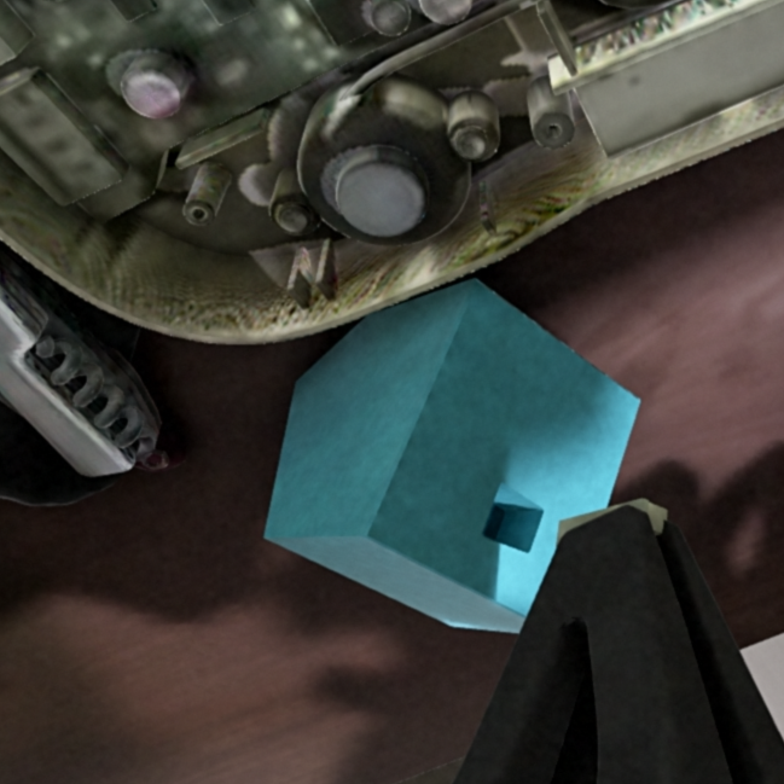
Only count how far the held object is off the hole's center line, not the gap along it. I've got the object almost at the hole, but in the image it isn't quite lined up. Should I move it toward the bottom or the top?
top
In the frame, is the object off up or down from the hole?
down
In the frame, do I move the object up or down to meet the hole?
up
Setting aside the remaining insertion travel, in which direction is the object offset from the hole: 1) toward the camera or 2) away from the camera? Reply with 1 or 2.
1
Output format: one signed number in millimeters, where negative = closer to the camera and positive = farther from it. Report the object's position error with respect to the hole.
-2.8
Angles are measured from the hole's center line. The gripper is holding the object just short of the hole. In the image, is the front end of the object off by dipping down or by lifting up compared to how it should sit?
down
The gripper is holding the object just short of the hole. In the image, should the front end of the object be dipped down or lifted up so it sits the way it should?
up
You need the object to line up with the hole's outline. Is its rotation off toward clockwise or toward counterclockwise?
It's off toward counterclockwise.
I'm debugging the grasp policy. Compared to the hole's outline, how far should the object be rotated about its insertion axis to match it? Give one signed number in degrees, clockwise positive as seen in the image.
8.1°
